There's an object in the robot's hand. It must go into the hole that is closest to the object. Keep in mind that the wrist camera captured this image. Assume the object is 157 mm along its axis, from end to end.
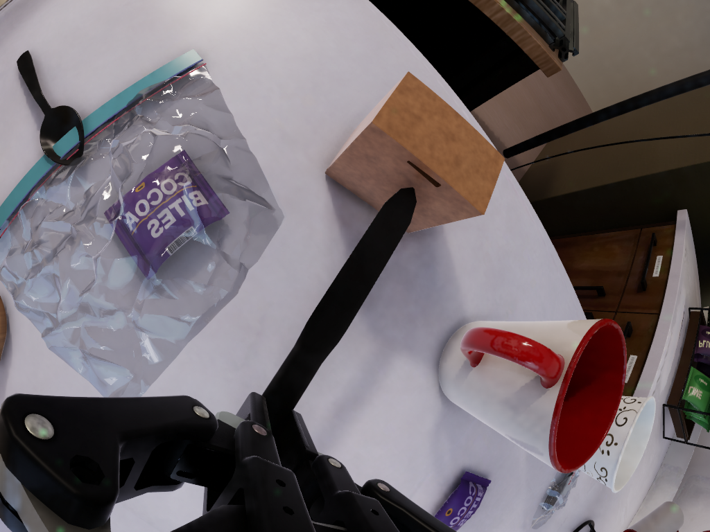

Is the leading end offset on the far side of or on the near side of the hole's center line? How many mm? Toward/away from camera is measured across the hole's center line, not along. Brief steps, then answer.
Leading end at (413, 187), hole at (423, 174)
Gap along the axis ≈ 3.1 mm
Pushed straight in, it lands at (416, 183)
Its miss has a component of 11.2 px to the far side
Scale that way ≈ 1.1 px/mm
Offset = 11.2 / 1.1 = 10.2 mm
Answer: far side, 10.2 mm
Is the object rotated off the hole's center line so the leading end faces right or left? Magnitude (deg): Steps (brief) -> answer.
Leading end at (413, 187)
50 mm back along its center line: (358, 274)
If it were straight, that would be at (365, 277)
The difference has a component of 7.1 px left
At about 2.3 px/mm, that's 7.1 / 2.3 = 3.1 mm
Its tail end leans asin(3.1 / 50) = 4° that way, so its leading end points right
Answer: right, 4°
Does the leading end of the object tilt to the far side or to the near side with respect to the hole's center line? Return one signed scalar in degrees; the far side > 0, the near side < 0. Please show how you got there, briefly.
If it were straight, the object would be seen about 60° from end-on
It's seen about 61° from end-on
Its tail end leans 61 - 60 = 1° to the far side, so its leading end points to the near side
Answer: -1
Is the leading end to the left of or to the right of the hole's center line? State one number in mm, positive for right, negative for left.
-1.1
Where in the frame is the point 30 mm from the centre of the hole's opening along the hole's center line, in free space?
(395, 227)
